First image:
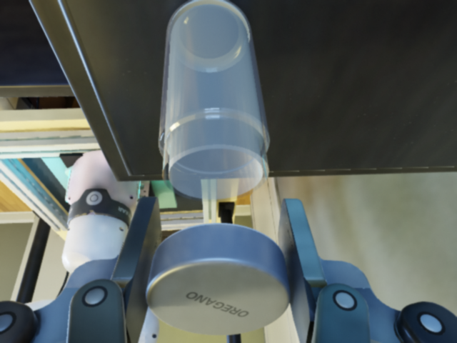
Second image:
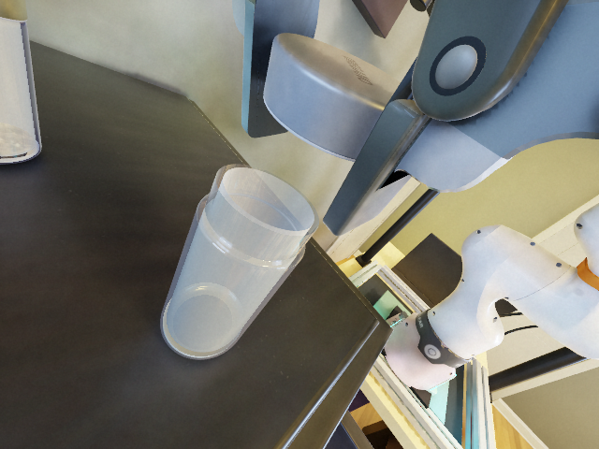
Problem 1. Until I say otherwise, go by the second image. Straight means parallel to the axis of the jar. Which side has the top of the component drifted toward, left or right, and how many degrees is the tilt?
Left, 8°
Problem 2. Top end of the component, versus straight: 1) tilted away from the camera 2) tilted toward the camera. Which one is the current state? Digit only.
2
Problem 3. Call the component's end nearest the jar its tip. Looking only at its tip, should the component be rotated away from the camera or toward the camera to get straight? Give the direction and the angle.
Toward the camera, 16°
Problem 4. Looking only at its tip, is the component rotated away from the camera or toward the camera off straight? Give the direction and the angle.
Away from the camera, 16°
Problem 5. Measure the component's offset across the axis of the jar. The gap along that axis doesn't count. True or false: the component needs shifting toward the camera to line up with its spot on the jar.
True
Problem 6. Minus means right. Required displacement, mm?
4.7 mm
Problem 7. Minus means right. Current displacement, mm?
-4.7 mm
